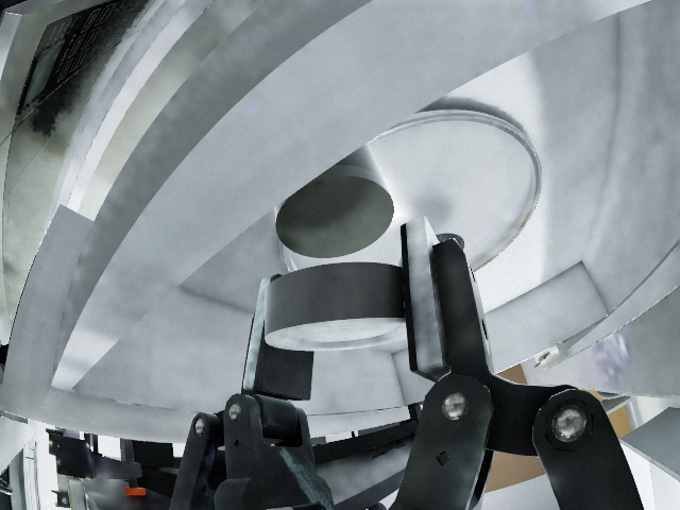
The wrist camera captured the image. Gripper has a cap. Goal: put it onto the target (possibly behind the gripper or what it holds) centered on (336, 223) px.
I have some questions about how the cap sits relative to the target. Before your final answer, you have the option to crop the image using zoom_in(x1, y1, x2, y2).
zoom_in(110, 110, 450, 450)
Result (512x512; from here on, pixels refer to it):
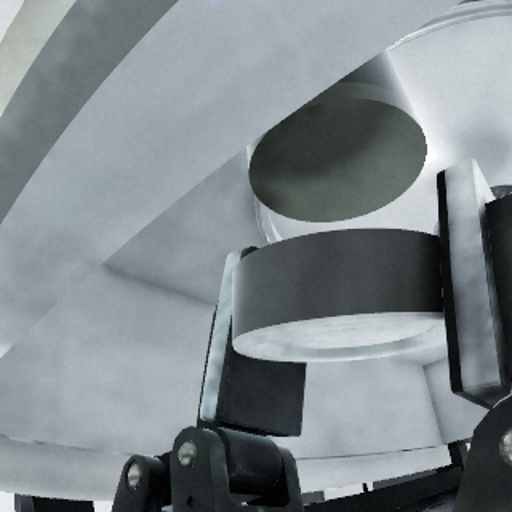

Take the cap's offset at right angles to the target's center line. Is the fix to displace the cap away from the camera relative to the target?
Yes

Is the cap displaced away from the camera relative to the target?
No

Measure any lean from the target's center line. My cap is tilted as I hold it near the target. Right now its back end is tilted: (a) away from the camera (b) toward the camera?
a

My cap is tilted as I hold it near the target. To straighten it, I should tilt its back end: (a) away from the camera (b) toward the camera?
b
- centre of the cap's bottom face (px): (347, 274)
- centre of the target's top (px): (340, 169)
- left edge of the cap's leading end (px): (238, 284)
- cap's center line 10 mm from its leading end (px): (352, 329)
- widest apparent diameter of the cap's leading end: 228 px
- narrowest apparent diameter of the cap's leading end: 73 px
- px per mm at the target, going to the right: 4.5
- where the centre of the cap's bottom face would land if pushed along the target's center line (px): (322, 159)
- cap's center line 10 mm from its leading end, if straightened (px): (358, 325)
